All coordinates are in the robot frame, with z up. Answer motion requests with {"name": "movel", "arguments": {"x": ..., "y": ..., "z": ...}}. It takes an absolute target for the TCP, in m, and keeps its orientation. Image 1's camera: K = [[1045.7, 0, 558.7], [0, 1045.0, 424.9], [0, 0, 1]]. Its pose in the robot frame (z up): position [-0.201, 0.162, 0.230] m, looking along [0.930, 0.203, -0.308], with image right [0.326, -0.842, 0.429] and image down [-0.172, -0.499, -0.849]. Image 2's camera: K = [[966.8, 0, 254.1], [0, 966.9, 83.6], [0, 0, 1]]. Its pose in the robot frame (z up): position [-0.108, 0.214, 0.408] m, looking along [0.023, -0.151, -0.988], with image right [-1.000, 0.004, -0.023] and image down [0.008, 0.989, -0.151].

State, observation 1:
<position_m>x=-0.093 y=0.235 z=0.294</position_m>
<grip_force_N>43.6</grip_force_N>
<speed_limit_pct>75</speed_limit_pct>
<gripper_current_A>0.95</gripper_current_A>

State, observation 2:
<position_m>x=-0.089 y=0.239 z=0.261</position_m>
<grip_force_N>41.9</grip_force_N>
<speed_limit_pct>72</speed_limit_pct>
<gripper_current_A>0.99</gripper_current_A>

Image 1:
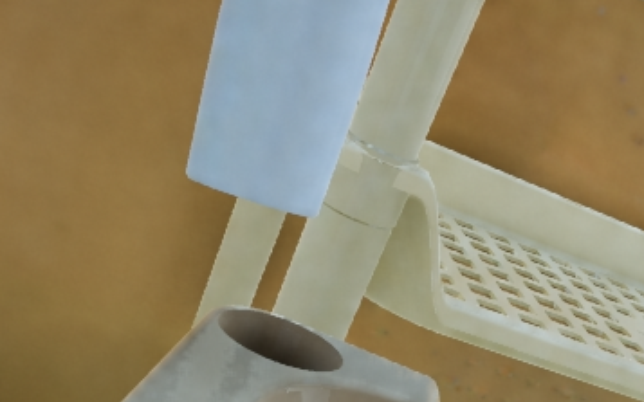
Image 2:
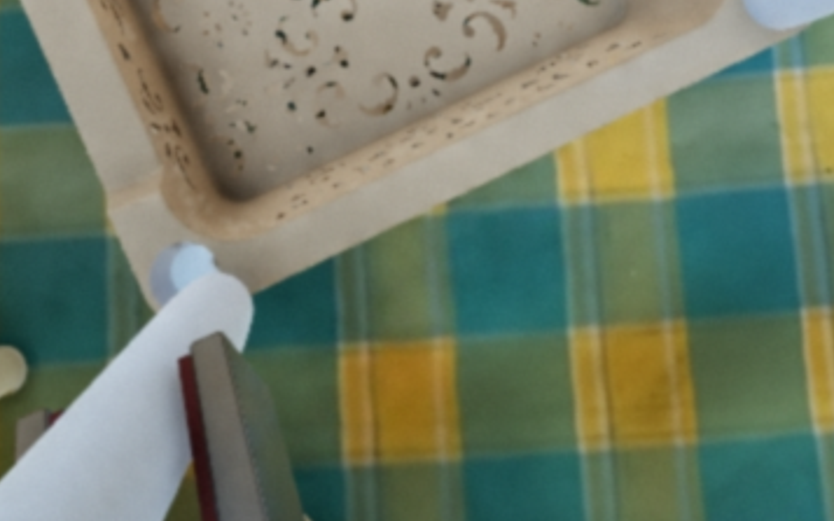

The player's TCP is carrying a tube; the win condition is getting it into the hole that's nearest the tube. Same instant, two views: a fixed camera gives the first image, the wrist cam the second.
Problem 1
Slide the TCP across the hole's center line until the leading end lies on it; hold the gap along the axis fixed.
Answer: {"name": "movel", "arguments": {"x": -0.080, "y": 0.234, "z": 0.261}}
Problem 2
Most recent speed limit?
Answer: 72%
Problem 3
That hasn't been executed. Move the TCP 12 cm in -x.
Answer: {"name": "movel", "arguments": {"x": -0.209, "y": 0.239, "z": 0.261}}
